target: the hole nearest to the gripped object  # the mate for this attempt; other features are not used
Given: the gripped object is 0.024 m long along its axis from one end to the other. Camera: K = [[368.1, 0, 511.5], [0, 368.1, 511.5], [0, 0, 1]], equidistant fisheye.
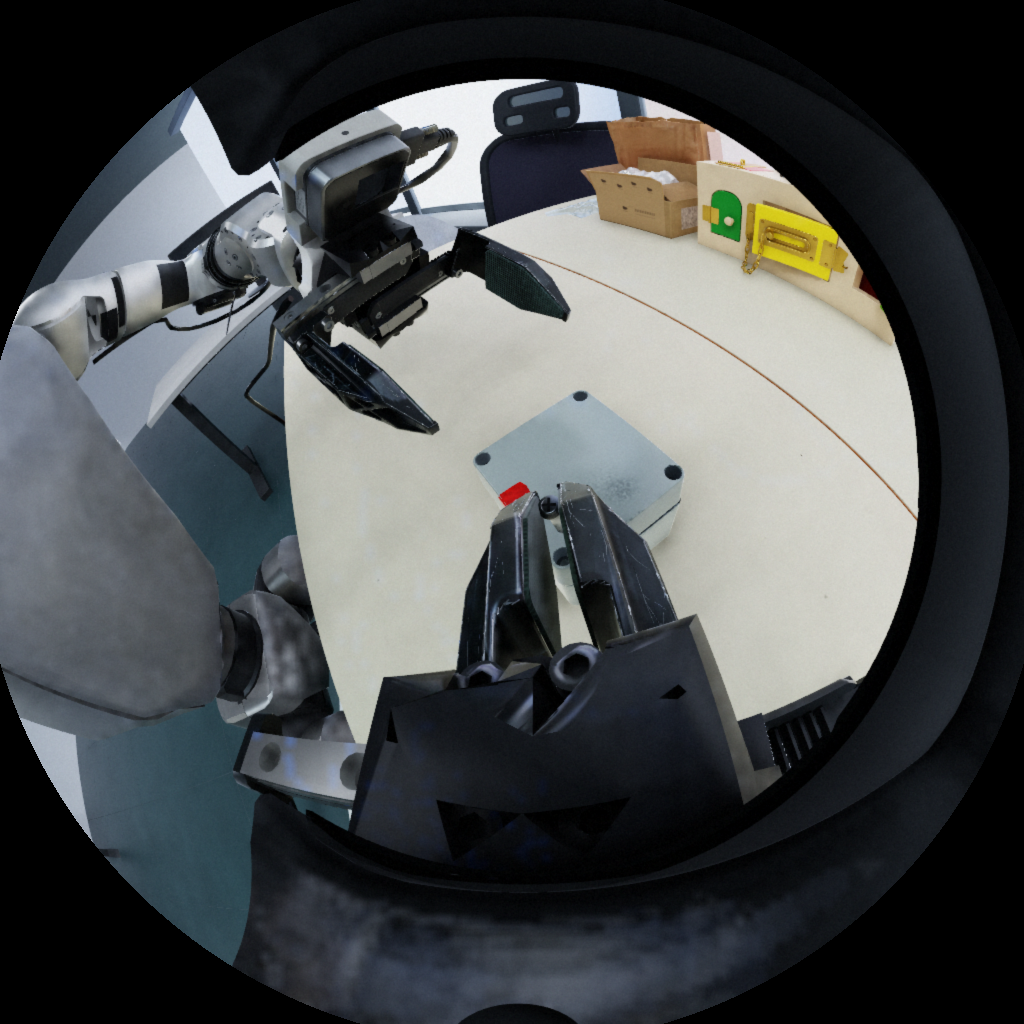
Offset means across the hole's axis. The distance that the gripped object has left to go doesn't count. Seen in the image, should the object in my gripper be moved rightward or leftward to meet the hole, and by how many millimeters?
Leftward, 2.9 mm
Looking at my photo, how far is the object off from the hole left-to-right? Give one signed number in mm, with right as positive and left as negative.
+2.9 mm
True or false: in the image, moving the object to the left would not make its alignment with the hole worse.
True
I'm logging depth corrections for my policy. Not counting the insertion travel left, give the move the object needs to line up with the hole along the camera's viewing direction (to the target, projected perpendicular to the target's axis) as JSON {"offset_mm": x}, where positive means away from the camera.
{"offset_mm": 1.1}
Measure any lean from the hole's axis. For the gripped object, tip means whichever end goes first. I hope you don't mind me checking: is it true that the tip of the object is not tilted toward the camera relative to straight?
Yes
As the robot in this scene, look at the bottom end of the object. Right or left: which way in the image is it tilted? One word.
right
